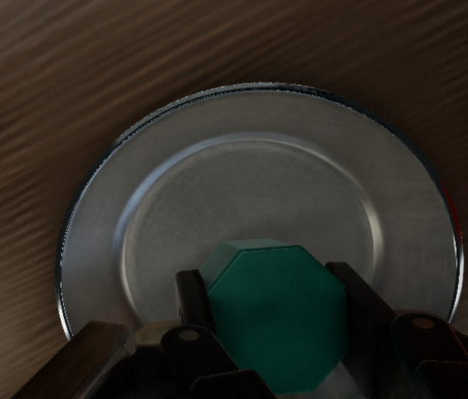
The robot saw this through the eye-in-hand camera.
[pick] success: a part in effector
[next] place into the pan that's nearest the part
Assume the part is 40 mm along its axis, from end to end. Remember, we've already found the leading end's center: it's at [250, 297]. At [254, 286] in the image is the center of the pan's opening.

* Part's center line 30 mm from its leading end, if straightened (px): [262, 347]

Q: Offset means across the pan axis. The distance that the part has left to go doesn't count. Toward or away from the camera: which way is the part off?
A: Toward the camera

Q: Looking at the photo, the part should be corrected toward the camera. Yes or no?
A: No
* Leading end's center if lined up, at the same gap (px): [257, 298]
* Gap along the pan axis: 0.0089 m

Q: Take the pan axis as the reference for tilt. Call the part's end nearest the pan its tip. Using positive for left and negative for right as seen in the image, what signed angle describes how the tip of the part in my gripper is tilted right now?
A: 8°

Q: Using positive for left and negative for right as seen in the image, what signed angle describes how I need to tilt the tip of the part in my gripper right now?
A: -8°
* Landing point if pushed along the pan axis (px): [247, 285]

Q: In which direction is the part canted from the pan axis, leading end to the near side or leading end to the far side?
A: Far side

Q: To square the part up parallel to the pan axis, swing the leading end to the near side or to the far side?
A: Near side
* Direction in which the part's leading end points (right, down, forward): [-0.01, 0.02, 1.00]
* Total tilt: 19 deg
